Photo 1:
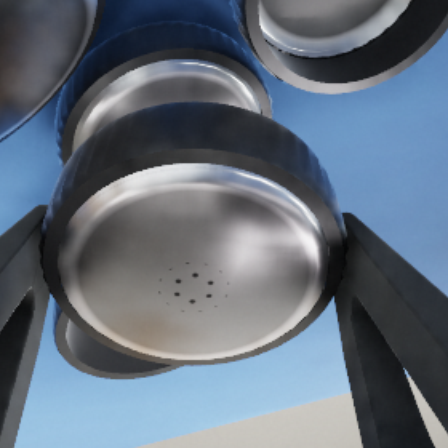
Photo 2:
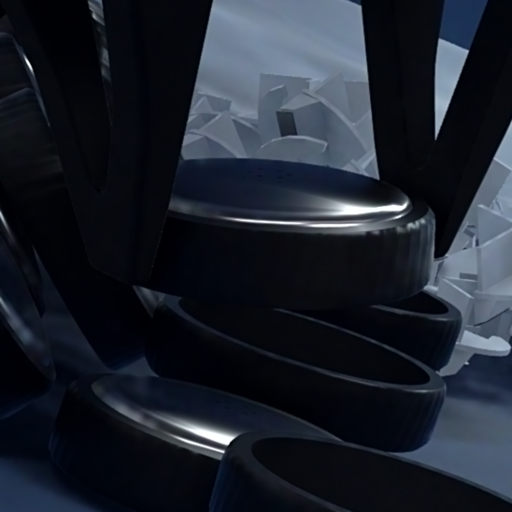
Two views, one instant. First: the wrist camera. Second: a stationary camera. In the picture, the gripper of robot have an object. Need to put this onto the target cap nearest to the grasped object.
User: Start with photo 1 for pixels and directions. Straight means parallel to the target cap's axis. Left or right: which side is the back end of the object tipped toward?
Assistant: Left
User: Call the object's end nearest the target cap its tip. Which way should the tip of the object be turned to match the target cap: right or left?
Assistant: Left
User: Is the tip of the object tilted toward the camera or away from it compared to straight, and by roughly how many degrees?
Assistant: Away from the camera, 6°
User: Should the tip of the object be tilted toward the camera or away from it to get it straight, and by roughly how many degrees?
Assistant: Toward the camera, 6°
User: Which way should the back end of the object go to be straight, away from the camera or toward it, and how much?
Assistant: Away from the camera, 6 degrees.
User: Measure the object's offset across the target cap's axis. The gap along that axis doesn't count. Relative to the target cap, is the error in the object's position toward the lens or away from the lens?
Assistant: Toward the lens
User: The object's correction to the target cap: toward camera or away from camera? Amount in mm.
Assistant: Away from camera, 3.2 mm.
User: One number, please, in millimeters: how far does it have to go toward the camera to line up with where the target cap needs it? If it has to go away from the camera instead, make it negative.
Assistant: -3.2 mm
